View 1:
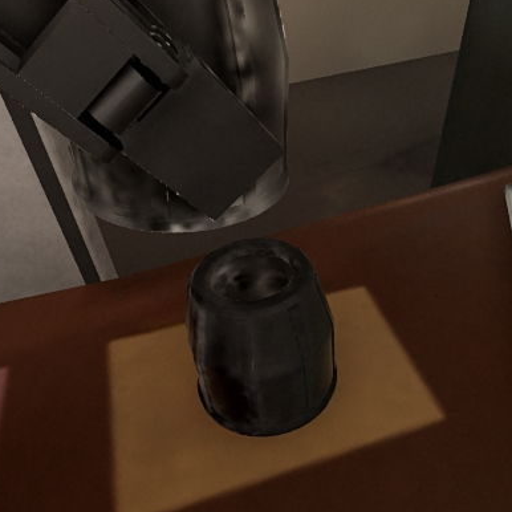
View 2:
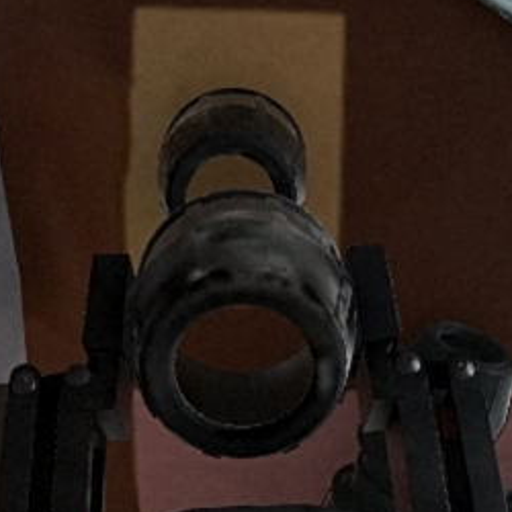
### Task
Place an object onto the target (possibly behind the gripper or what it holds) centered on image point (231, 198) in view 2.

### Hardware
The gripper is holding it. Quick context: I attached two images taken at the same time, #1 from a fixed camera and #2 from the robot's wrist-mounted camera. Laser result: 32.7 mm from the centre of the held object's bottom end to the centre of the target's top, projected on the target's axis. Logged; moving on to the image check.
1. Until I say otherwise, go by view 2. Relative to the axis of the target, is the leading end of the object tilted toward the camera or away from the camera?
away
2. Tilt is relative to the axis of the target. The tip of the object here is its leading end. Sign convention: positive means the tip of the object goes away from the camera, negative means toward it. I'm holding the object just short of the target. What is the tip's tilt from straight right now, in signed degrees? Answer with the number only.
6
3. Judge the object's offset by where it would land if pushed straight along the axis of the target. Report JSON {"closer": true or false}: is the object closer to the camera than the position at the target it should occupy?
{"closer": false}
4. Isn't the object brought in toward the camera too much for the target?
No
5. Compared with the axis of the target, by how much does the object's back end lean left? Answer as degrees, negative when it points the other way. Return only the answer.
0
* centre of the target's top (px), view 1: (251, 270)
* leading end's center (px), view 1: (185, 177)
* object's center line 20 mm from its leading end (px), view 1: (175, 85)
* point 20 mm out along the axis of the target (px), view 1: (241, 208)
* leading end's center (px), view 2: (241, 290)
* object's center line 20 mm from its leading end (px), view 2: (242, 320)
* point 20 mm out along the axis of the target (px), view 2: (229, 222)
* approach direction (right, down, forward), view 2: [-0.04, -0.19, 0.98]
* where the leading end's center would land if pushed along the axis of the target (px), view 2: (241, 241)
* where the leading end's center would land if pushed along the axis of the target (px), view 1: (210, 287)
